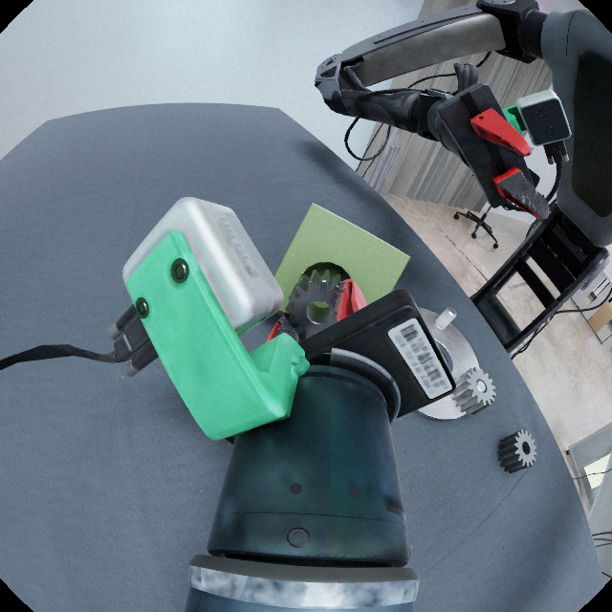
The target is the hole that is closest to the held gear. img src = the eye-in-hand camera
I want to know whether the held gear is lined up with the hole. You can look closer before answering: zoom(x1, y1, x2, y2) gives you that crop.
zoom(270, 250, 380, 360)
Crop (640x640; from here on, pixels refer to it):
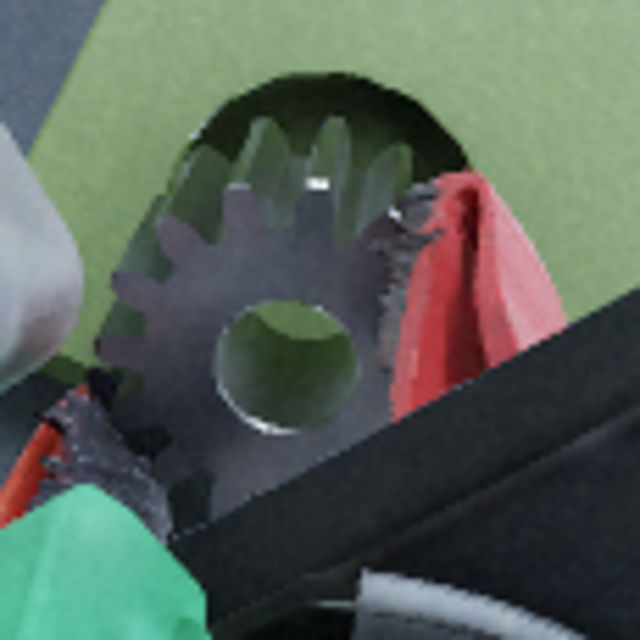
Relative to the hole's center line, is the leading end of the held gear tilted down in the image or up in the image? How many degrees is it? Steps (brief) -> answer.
Leading end at x=308, y=281
20 mm back along its center line: x=291, y=347
If it were straight, that would be at x=298, y=314
The difference has a component of 33.7 px down in the image
At about 8.85 px/mm, that's 33.7 / 8.85 = 3.8 mm
Its tail end leans asin(3.8 / 20) = 11° that way, so its leading end points up in the image
Answer: 11 deg up
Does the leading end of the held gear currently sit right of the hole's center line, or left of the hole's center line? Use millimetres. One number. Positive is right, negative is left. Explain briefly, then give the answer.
Leading end at x=308, y=281, hole at x=322, y=237
Gap along the axis ≈ 16.9 mm
Pushed straight in, it lands at x=314, y=258
Its miss has a component of 7.3 px left
Scale that way ≈ 7.58 px/mm
Offset = 7.3 / 7.58 = 1.0 mm
Answer: -1.0
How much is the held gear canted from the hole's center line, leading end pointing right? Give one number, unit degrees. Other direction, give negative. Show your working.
Leading end at x=308, y=281
20 mm back along its center line: x=291, y=347
If it were straight, that would be at x=298, y=314
The difference has a component of 6.7 px left
At about 9.04 px/mm, that's 6.7 / 9.04 = 0.7 mm
Its tail end leans asin(0.7 / 20) = 2° that way, so its leading end points right
Answer: 2
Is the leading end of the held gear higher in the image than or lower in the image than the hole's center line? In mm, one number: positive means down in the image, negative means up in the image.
2.8
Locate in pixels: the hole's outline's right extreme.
x=488, y=240
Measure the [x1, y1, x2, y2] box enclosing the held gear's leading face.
[138, 115, 481, 437]
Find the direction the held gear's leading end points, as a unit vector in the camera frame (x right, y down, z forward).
[0.15, -0.39, 0.91]
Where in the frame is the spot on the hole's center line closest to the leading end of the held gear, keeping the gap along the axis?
x=316, y=258
